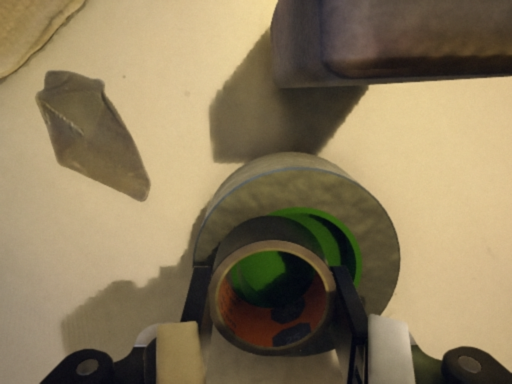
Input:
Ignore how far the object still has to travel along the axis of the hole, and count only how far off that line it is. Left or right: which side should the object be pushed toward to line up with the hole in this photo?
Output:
right
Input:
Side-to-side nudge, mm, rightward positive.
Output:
10.9 mm
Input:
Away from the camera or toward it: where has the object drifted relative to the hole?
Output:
Toward it
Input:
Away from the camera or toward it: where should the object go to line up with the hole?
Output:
Away from it
